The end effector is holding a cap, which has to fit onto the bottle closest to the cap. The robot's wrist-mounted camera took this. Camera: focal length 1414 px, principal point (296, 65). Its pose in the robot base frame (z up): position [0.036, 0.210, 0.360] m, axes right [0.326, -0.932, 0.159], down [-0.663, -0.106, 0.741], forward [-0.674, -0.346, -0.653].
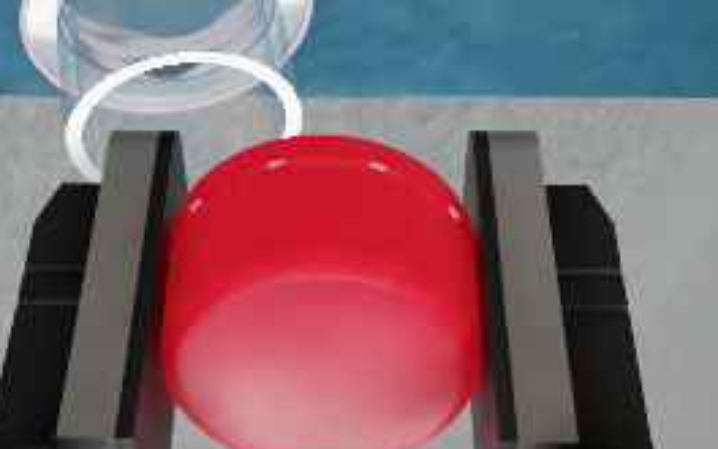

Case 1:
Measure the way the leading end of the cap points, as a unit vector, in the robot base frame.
[-0.14, -0.23, -0.96]
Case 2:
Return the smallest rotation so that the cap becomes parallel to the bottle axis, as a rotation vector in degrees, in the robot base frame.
[14, -8, 0]
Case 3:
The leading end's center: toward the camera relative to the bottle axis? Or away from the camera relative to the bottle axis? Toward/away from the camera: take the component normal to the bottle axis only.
Away
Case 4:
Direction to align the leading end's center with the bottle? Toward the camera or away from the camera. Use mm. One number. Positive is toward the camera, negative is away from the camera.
5
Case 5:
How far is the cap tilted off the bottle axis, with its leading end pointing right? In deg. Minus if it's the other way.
9
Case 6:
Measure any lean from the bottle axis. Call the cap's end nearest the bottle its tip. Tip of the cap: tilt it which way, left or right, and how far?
9° to the left
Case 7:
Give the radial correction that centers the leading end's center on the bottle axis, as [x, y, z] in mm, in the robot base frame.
[-0.4, 12.7, 0.0]
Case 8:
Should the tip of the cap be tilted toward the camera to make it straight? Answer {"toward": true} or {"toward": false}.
{"toward": true}
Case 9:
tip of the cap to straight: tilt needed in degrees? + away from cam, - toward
-13°
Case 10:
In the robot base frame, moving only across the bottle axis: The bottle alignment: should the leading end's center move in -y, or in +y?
+y
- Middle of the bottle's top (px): (185, 131)
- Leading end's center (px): (322, 249)
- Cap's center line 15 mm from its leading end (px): (321, 362)
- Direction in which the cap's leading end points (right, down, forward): [0.02, -0.60, 0.80]
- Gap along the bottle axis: 14 mm
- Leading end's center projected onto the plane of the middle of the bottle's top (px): (299, 139)
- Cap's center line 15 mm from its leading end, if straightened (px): (349, 380)
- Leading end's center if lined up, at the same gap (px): (201, 244)
